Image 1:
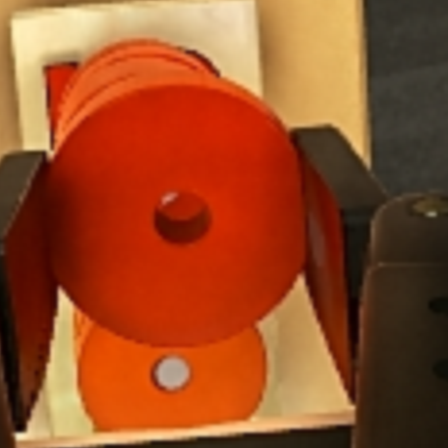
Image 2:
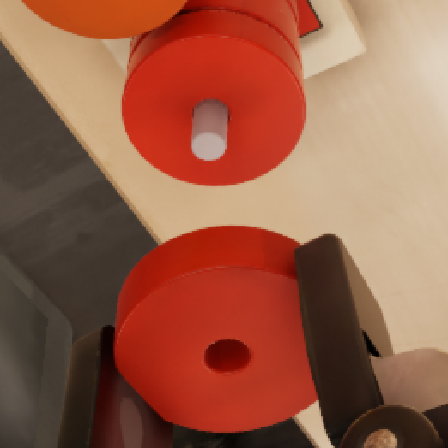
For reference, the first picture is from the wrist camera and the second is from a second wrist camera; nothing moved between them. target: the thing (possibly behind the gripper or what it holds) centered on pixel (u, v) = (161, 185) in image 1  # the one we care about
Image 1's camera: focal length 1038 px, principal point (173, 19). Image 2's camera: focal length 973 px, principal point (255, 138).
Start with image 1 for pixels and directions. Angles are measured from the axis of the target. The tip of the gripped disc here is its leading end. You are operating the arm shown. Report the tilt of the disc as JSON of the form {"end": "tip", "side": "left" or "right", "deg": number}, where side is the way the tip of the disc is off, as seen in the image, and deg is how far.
{"end": "tip", "side": "right", "deg": 4.5}
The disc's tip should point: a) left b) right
a
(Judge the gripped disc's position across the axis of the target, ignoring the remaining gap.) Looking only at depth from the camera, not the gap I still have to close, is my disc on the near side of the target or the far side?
It's on the near side.
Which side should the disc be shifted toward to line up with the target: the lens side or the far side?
the far side
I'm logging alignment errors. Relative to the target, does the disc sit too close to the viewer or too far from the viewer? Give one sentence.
It sits too close to the viewer.
